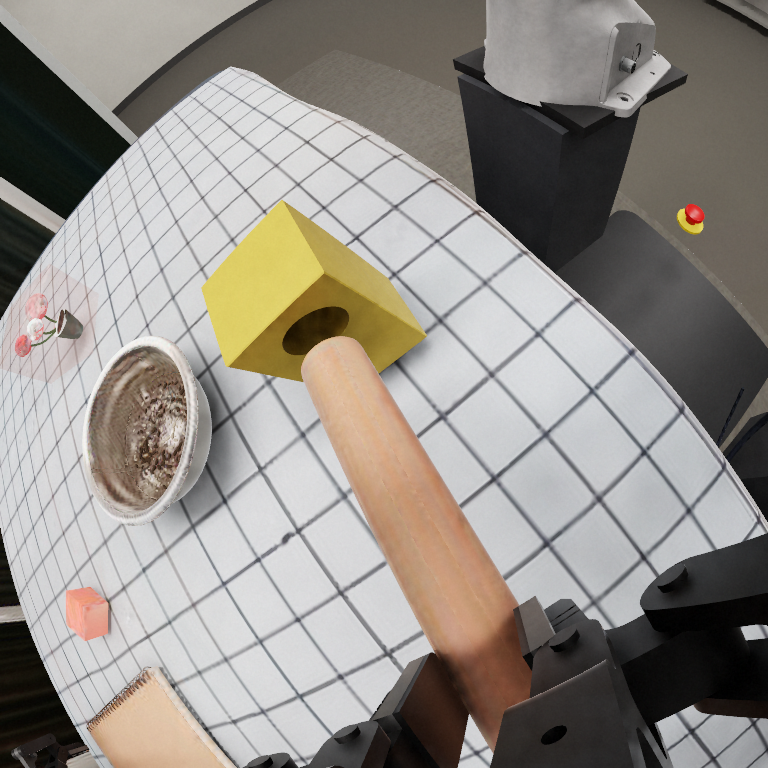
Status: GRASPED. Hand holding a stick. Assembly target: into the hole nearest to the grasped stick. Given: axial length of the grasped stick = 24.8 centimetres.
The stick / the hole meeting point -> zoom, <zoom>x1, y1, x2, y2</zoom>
<zoom>220, 220, 540, 540</zoom>
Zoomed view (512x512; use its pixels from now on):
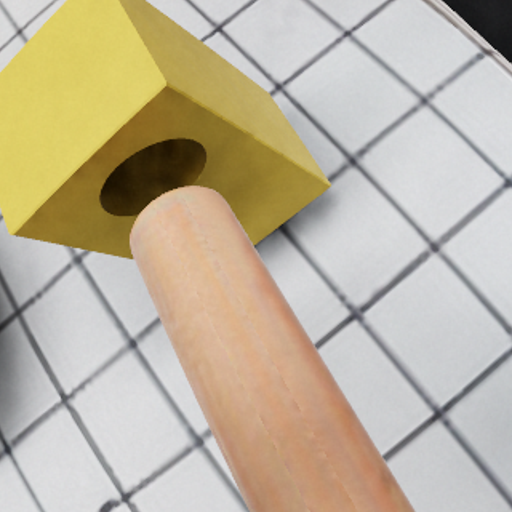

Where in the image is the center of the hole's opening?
(153, 179)

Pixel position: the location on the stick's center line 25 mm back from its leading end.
(212, 293)

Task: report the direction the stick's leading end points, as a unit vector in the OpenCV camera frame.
[-0.42, -0.70, 0.58]

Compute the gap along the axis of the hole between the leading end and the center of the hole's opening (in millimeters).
18.2

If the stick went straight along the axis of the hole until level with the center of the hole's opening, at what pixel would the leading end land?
(147, 168)

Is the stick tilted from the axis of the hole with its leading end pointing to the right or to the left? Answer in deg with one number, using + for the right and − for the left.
0

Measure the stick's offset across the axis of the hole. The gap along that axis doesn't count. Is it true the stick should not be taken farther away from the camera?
No

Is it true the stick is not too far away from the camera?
Yes

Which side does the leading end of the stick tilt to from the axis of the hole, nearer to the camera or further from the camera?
further

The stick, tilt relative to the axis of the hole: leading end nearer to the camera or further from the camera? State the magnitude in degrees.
15 degrees further
